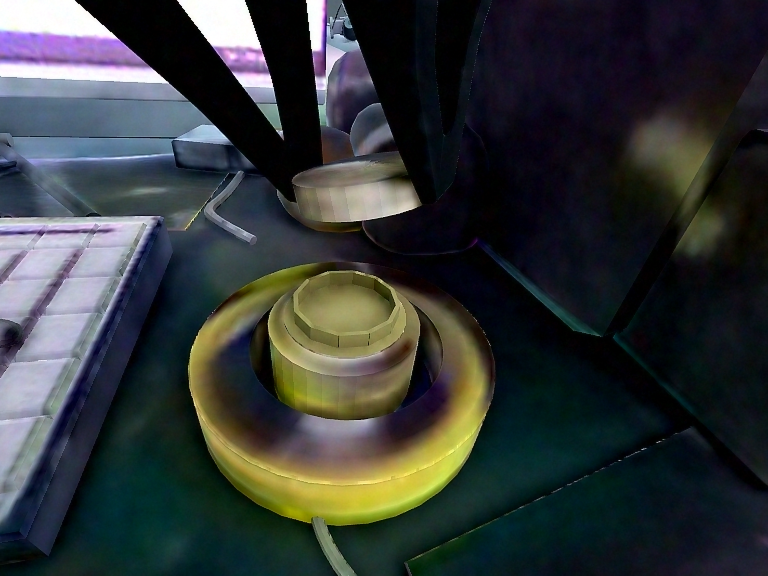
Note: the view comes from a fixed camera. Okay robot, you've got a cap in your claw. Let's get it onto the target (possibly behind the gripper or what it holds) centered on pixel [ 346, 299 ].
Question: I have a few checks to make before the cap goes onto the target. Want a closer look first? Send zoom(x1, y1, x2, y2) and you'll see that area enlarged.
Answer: zoom(250, 110, 500, 360)
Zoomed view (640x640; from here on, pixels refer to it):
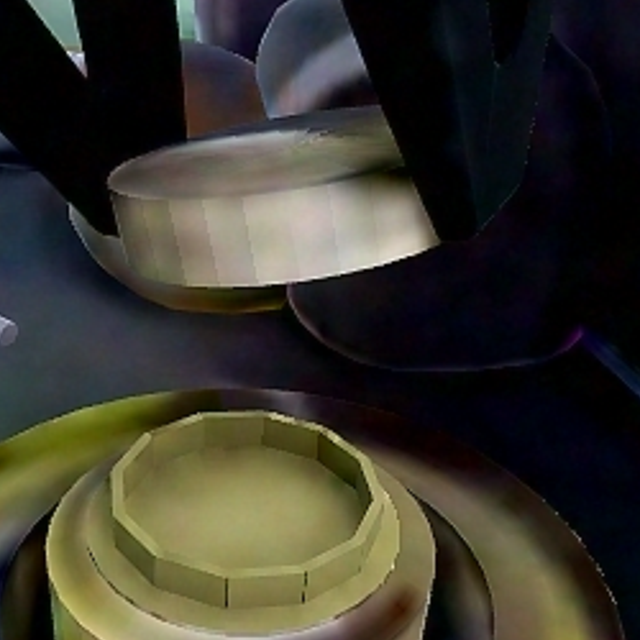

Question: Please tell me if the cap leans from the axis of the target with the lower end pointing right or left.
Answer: right

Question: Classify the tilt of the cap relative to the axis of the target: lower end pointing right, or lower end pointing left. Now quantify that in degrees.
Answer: right, 13°

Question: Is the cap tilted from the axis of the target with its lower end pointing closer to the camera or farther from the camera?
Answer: closer

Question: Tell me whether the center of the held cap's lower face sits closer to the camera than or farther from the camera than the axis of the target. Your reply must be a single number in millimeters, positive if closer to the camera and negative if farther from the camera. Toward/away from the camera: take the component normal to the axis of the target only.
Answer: -5.2

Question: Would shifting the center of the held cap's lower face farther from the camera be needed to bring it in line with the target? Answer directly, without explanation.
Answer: no

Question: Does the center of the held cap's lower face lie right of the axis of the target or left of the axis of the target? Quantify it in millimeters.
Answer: right, 4.8 mm

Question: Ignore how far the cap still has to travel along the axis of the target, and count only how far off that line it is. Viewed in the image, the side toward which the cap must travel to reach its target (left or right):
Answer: Left

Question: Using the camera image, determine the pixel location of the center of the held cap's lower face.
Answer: (305, 223)

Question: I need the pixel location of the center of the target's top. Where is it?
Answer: (247, 484)

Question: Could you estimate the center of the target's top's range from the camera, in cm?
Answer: 12.5 cm

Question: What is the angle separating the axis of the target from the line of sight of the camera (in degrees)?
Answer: 52°

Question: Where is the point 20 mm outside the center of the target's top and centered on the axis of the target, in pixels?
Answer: (254, 345)

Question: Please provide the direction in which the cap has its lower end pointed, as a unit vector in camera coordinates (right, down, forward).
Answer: [0.14, 0.87, 0.47]

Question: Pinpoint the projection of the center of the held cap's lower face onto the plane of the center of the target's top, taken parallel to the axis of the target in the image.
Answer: (286, 462)

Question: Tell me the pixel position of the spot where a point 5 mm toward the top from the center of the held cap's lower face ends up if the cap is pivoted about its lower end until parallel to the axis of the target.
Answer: (308, 179)
